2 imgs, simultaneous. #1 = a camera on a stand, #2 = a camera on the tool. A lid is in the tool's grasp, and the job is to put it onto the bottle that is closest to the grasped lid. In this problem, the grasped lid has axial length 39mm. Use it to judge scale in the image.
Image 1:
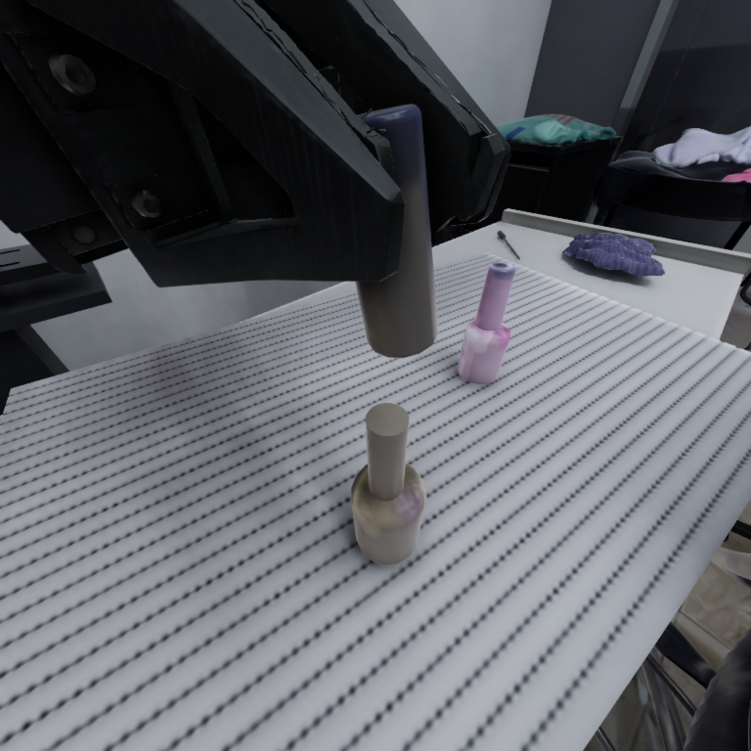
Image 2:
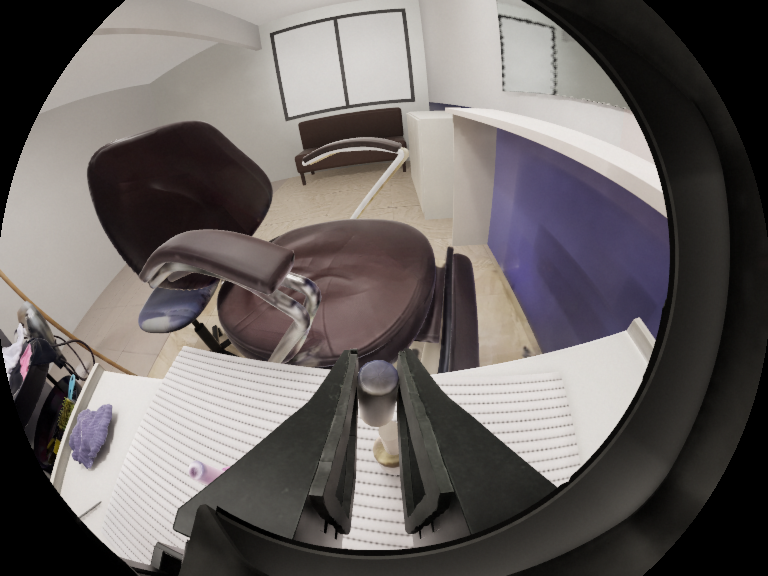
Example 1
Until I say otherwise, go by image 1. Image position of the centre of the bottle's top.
(387, 418)
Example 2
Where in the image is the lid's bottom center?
(402, 337)
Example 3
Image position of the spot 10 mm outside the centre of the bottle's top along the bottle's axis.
(388, 392)
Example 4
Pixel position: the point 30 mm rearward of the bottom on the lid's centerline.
(381, 183)
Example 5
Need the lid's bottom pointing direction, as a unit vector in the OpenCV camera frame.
[0.17, 0.73, 0.66]
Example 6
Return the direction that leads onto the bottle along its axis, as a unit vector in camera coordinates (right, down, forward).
[0.01, 0.76, 0.66]
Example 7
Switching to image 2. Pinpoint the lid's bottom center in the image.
(376, 411)
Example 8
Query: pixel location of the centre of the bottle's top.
(389, 430)
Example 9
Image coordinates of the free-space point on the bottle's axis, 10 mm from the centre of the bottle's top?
(387, 424)
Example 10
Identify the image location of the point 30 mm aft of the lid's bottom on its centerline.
(377, 386)
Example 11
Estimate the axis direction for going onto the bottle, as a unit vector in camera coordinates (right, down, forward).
[0.11, 0.76, 0.65]
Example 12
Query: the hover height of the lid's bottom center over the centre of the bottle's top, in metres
0.0251 m
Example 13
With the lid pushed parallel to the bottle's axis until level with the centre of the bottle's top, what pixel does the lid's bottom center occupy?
(382, 429)
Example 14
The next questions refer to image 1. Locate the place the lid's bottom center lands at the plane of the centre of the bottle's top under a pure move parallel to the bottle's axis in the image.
(398, 413)
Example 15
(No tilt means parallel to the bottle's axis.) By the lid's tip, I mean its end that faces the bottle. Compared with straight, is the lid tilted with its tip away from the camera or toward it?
It's tilted with its tip away from the camera.
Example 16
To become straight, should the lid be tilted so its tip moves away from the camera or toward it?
It should be tilted so its tip moves toward the camera.
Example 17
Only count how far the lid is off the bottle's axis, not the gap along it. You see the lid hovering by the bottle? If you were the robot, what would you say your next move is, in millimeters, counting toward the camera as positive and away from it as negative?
+1.9 mm
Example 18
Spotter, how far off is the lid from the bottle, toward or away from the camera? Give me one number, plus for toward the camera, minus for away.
-1.9 mm
